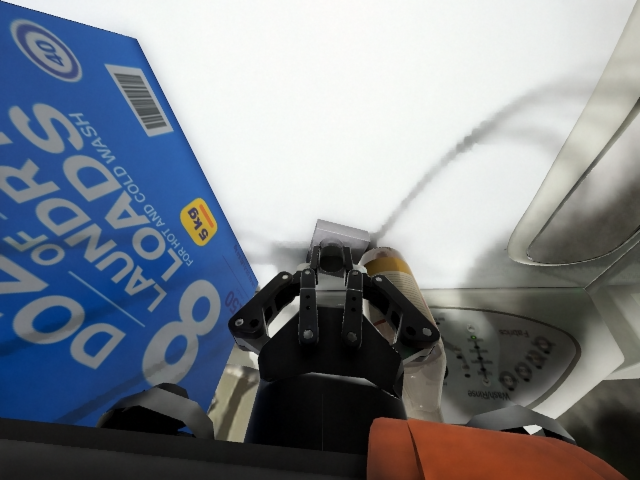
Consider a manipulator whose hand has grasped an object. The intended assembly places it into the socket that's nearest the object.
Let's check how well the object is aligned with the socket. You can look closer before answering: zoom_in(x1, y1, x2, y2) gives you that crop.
zoom_in(280, 190, 380, 290)
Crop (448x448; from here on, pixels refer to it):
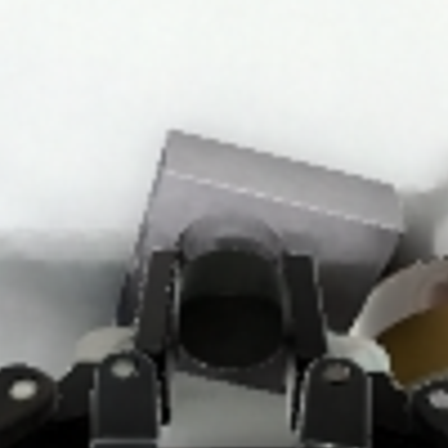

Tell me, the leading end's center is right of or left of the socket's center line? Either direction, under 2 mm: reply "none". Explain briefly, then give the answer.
Leading end at (230, 290), socket at (229, 256)
Gap along the axis ≈ 16.2 mm
Pushed straight in, it lands at (231, 250)
Its miss has a component of 1.3 px right
Scale that way ≈ 3.72 px/mm
Offset = 1.3 / 3.72 = 0.3 mm
Answer: none
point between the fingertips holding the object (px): (231, 281)
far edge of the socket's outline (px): (229, 297)
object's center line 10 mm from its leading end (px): (230, 319)
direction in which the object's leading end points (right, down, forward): [0.06, -0.64, 0.77]
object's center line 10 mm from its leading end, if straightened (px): (229, 318)
